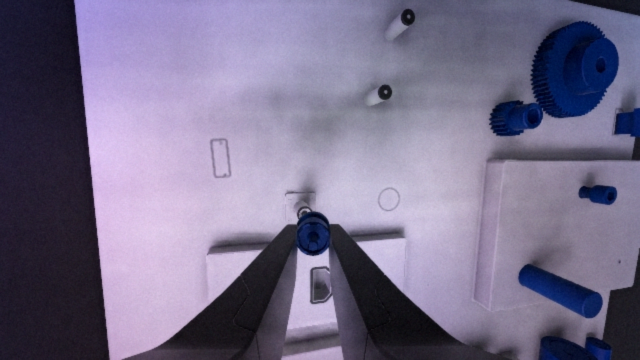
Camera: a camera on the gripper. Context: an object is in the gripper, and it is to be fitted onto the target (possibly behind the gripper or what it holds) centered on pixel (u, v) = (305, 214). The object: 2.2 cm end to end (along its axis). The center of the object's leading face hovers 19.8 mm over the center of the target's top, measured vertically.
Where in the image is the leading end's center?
(313,227)
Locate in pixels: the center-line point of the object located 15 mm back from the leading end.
(313,239)
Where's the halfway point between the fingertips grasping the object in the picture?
(310,235)
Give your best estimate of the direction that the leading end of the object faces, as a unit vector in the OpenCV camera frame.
[-0.03, -0.11, 0.99]
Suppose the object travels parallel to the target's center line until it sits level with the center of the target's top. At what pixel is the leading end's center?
(305,215)
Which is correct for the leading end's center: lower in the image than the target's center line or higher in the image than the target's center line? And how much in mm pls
0.5 mm lower
